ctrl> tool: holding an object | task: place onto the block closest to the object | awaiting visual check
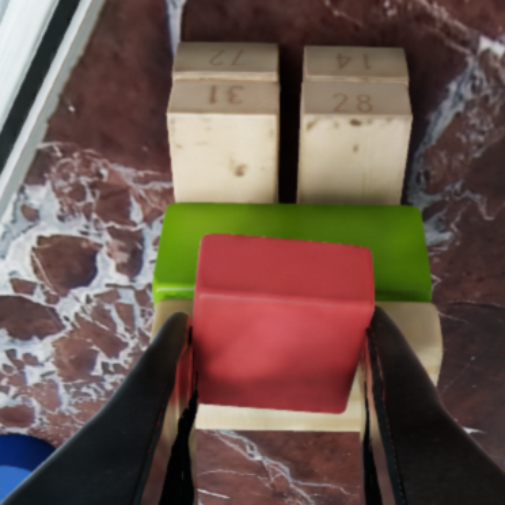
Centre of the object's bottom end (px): (277, 297)
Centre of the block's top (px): (295, 394)
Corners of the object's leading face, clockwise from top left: (201, 229), (372, 244), (343, 356), (194, 344)
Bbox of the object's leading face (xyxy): [194, 229, 372, 356]
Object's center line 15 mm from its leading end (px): (276, 359)
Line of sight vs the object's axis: 46 degrees
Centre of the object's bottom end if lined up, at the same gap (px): (295, 397)
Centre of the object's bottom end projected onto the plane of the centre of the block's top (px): (277, 294)

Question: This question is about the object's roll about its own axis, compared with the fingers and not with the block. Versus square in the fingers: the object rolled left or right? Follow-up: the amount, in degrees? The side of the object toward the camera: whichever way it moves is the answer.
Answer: Right, 7 degrees

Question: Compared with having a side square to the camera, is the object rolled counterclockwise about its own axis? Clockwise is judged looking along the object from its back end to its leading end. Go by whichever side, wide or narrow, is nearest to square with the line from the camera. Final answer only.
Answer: No

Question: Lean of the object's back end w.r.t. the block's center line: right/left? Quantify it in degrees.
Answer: 0 degrees

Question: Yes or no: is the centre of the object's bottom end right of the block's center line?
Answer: No

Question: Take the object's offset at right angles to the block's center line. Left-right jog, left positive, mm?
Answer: -3.7 mm

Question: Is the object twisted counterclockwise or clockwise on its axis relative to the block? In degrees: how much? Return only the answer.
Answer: Clockwise, 6 degrees

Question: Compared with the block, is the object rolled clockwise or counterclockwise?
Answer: Clockwise

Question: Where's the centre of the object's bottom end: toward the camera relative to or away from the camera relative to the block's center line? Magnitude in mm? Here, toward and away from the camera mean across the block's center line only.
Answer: Toward, 30.0 mm

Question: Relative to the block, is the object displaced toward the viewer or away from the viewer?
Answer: Toward the viewer
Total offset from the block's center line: 30.2 mm
